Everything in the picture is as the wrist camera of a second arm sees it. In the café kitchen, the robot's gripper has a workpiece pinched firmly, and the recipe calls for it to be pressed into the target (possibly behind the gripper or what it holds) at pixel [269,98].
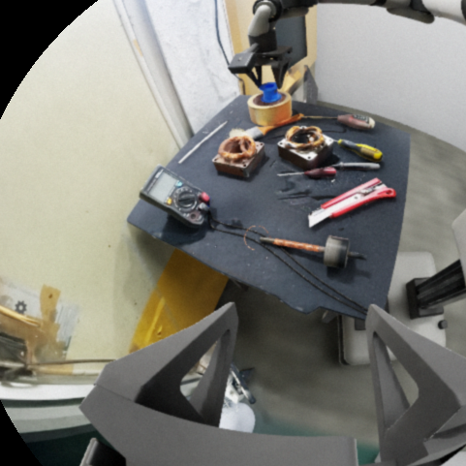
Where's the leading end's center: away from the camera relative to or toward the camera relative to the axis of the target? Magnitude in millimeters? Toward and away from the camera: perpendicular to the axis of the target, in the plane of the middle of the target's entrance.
Can't tell exactly from this view: somewhere between 9.0 mm toward and 15.0 mm away. A closer look or another angle would help.
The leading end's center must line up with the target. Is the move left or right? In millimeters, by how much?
Unclear from this view: somewhere between 9.0 mm left and 2.0 mm right. A closer look or another angle would help.
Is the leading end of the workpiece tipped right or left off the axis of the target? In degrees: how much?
Right, 1 deg
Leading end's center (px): (271, 97)
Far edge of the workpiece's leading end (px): (270, 93)
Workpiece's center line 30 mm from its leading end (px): (269, 87)
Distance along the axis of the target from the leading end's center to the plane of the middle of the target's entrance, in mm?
Unclear from this far: about 0 to 47 mm. A closer look would settle it.
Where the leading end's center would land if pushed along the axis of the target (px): (271, 98)
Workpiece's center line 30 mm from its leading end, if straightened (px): (269, 87)
